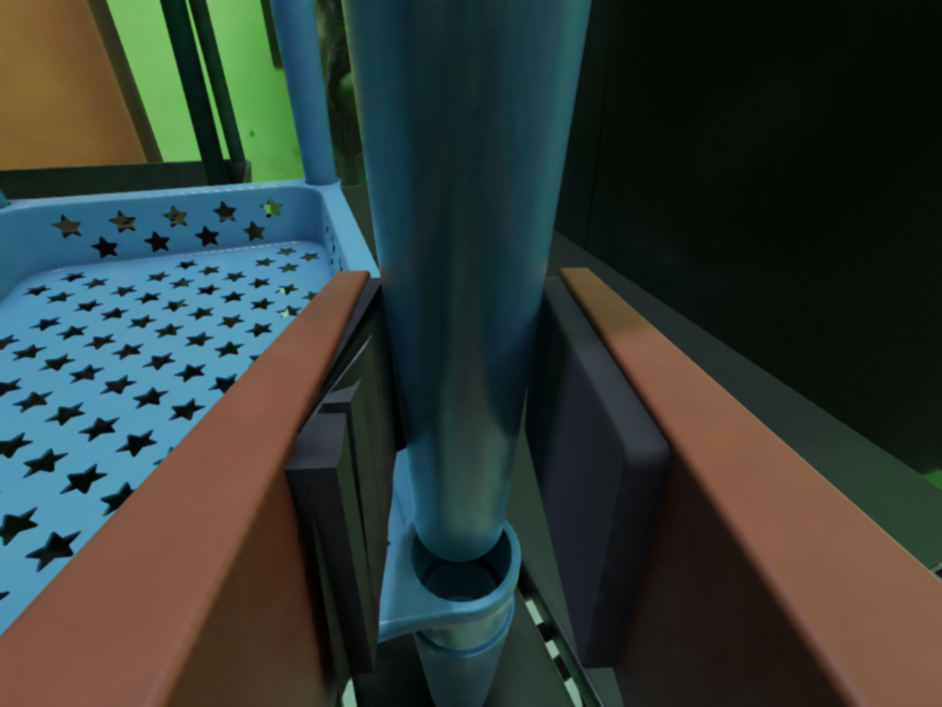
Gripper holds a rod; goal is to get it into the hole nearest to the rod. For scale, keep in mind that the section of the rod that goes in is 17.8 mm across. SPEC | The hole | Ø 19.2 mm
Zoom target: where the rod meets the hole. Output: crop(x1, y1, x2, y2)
crop(190, 160, 720, 690)
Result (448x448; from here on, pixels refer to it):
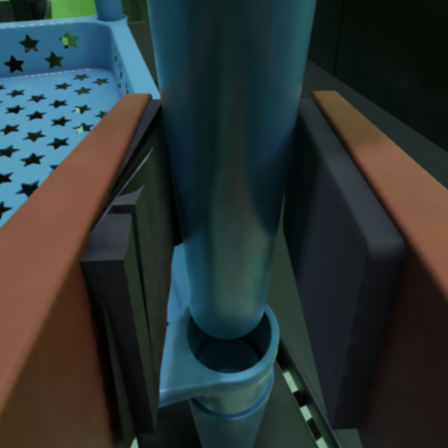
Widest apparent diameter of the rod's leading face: 74 px
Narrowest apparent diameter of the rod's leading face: 69 px
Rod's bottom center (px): (227, 304)
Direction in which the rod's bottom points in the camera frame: [-0.02, 0.76, 0.65]
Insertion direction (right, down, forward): [-0.02, 0.81, 0.59]
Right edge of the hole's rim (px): (271, 329)
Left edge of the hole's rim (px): (186, 329)
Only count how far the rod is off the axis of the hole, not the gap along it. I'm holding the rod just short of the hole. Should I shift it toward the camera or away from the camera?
I should shift it toward the camera.
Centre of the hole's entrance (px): (229, 329)
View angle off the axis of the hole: 31 degrees
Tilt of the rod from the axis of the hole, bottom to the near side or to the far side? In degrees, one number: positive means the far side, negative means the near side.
4
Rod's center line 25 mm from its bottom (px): (228, 238)
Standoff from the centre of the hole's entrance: 2.7 mm
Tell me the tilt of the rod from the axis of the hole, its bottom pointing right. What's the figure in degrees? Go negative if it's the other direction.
0
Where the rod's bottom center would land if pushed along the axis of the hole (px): (227, 311)
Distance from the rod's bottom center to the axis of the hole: 4.7 mm
